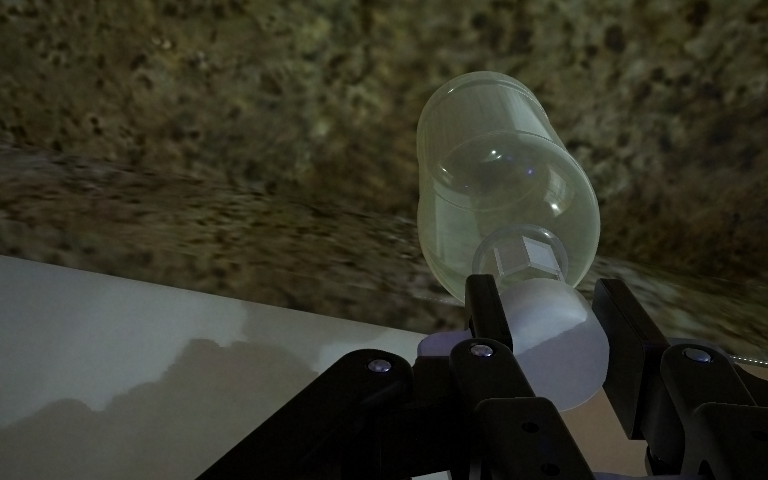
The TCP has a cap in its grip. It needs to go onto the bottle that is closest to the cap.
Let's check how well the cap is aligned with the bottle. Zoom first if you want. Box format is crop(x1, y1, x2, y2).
crop(430, 190, 660, 420)
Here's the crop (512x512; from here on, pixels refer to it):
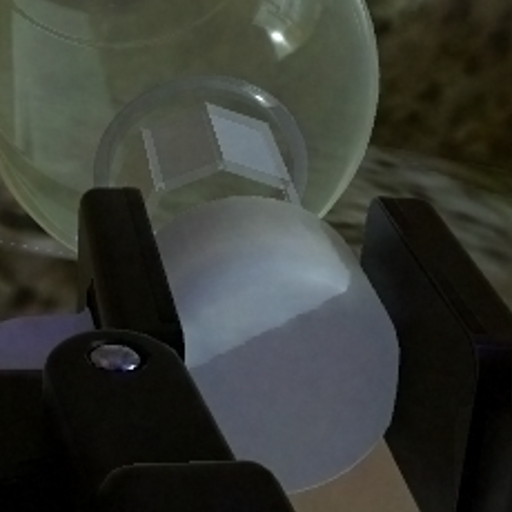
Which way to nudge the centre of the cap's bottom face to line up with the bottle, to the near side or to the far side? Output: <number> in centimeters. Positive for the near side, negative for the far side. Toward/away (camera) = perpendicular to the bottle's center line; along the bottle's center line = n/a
0.16
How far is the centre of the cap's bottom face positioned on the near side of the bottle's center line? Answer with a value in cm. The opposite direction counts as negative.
-0.16
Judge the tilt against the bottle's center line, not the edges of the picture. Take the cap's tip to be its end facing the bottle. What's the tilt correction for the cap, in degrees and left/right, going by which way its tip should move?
2° right
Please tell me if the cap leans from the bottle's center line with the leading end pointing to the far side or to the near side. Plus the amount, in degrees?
Far side, 9°
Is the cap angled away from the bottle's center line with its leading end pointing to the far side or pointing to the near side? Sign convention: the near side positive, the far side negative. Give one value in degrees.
-9
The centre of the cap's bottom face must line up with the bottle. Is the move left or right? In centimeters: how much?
Left, 0.02 cm
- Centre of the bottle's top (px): (220, 241)
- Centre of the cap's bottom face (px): (242, 309)
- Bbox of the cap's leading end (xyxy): [119, 195, 366, 419]
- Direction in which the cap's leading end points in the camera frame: [0.05, -0.28, 0.96]
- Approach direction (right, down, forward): [0.04, -0.44, 0.90]
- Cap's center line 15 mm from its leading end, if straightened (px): (265, 388)
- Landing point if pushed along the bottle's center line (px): (224, 252)
